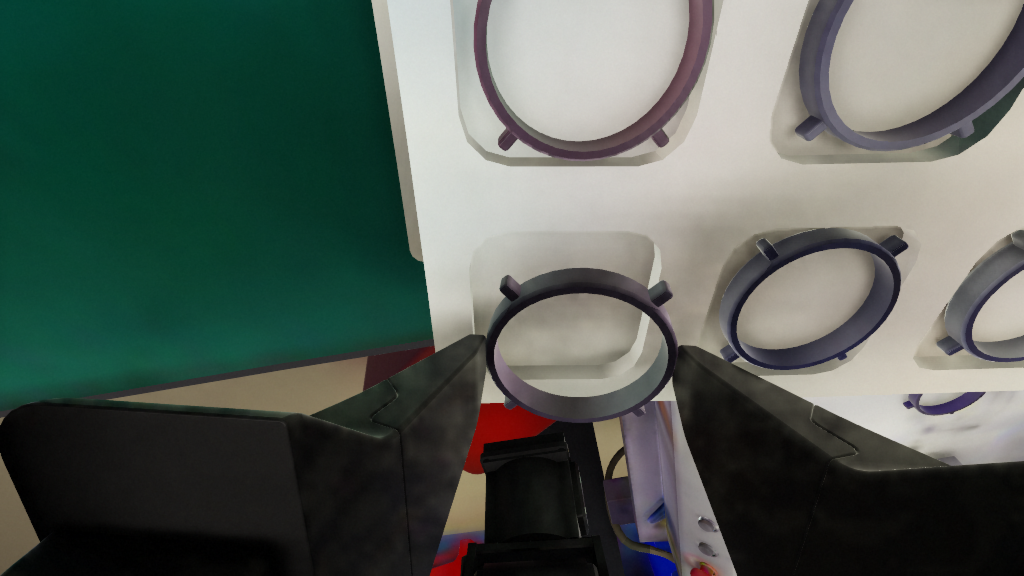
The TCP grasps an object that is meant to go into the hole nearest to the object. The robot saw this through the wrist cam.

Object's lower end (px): (578, 341)
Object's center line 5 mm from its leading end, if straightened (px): (580, 355)
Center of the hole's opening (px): (562, 312)
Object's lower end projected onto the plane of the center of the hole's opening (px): (571, 310)
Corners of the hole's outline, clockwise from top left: (466, 229), (671, 229), (636, 379), (474, 380)
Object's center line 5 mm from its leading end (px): (578, 355)
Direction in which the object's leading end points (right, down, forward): [0.08, -0.58, 0.81]
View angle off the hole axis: 38°
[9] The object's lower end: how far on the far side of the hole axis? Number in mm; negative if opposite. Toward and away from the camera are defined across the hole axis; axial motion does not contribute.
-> 0
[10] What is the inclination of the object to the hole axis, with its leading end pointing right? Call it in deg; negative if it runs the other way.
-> 6
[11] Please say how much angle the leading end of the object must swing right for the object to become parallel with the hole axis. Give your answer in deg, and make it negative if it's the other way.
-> -6
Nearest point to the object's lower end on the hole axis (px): (567, 344)
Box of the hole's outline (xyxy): [466, 229, 671, 380]
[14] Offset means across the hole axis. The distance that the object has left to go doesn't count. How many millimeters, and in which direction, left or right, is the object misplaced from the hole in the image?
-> 3 mm, right
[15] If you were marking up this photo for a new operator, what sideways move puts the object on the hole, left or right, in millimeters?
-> Left, 3 mm
